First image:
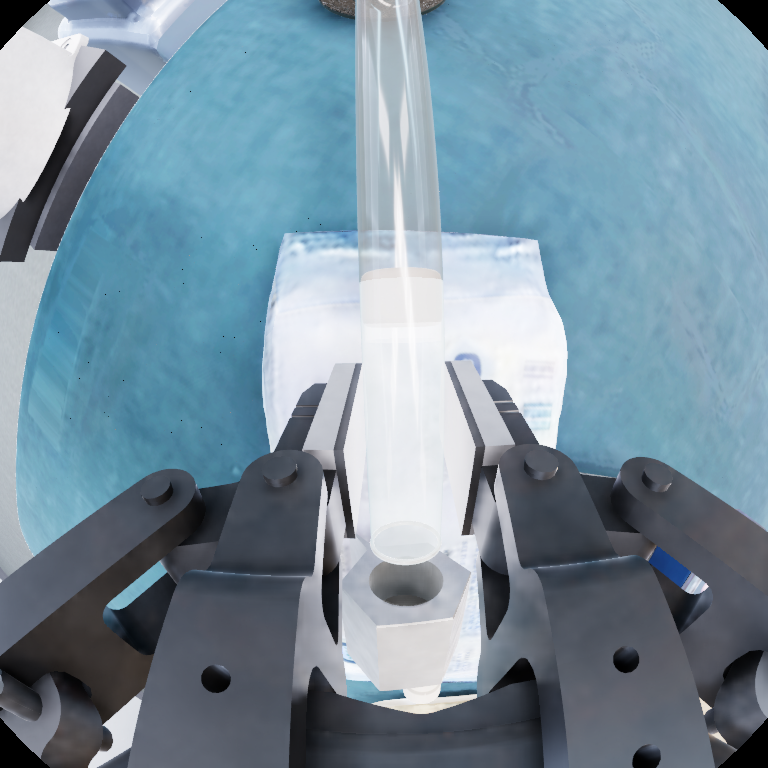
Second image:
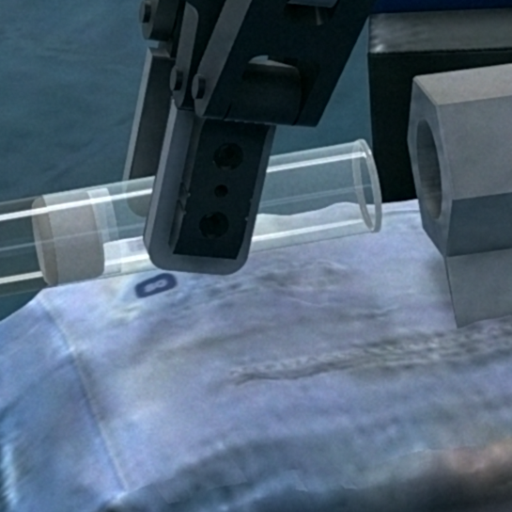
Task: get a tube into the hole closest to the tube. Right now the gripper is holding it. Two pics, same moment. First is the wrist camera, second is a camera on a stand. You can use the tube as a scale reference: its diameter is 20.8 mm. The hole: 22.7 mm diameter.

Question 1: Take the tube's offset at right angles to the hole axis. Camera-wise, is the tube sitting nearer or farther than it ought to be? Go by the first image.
farther
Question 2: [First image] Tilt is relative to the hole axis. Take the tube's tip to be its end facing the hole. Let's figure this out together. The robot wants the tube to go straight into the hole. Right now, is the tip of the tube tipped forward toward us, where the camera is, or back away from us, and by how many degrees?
Forward toward us, 1.8 degrees.
